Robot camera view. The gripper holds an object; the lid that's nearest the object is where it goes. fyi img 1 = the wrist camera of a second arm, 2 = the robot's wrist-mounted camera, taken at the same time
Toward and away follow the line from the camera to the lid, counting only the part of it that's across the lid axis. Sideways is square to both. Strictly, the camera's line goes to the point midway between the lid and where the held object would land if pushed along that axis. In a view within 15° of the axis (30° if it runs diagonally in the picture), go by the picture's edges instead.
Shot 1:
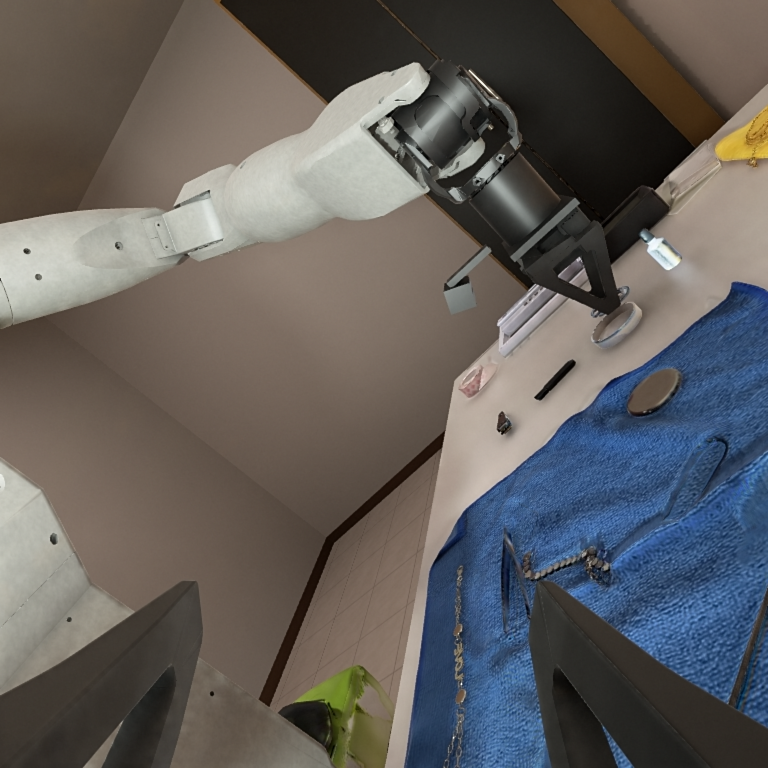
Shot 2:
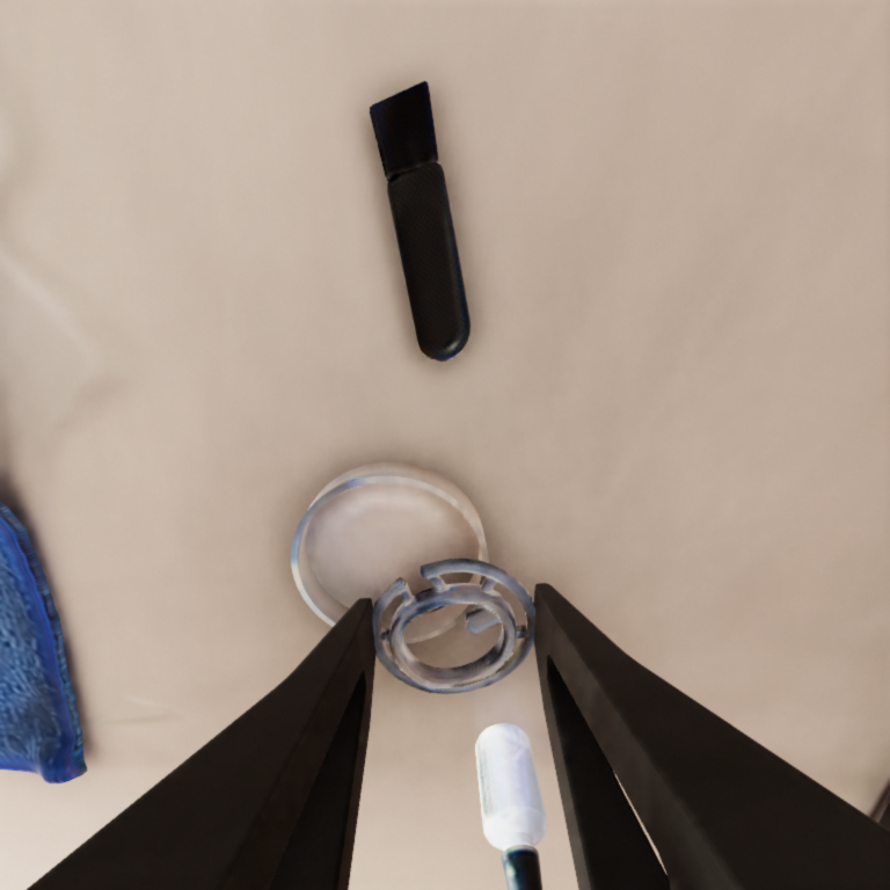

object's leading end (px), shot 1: (611, 303)
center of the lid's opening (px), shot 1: (612, 322)
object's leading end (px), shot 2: (450, 625)
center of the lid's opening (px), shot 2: (390, 566)
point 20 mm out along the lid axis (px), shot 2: (379, 623)
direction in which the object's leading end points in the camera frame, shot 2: [-0.01, -0.41, 0.91]
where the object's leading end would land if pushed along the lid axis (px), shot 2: (450, 601)
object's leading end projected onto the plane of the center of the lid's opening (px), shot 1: (617, 309)

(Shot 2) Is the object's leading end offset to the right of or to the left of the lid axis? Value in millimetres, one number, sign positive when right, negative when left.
15.3

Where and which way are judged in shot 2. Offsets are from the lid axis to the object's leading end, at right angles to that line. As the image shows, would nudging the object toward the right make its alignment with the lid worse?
Yes

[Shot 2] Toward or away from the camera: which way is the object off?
Away from the camera

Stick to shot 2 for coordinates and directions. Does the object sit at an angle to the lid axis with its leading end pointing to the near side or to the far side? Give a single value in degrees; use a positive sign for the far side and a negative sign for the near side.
-4.0

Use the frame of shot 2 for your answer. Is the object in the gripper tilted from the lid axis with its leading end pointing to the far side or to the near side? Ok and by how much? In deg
4.0 deg to the near side

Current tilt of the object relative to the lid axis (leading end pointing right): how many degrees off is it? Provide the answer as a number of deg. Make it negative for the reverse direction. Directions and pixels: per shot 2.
-0.8

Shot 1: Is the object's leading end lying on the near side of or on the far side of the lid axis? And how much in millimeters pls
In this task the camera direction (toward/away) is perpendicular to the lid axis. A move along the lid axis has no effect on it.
14.3 mm to the far side
